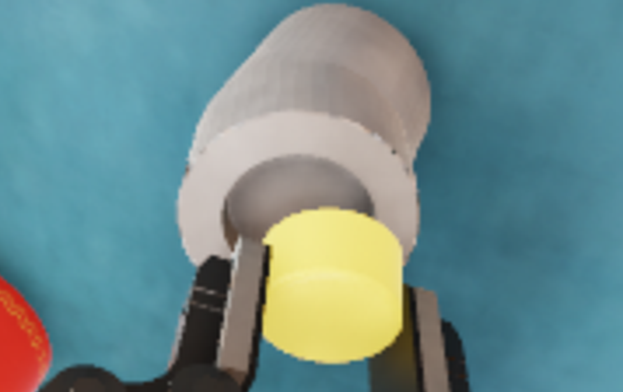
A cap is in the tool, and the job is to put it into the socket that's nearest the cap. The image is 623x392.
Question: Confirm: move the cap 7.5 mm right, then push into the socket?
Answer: Not yet. That move goes the wrong way. Swing the cap's rear end 3.1° right and 12.9° towards the camera, pivoting on its leading end. Move the cap 7.5 mm left. Then guide it straight in.
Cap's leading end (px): [331, 258]
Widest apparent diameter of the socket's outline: 155 px
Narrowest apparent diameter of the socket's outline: 129 px
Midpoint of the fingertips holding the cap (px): [323, 314]
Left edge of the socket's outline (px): [221, 222]
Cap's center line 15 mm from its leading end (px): [328, 313]
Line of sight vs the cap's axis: 48.2°
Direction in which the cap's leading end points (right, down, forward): [0.07, -0.72, 0.69]
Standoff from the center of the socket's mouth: 17.5 mm
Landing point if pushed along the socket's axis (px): [330, 216]
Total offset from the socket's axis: 7.7 mm
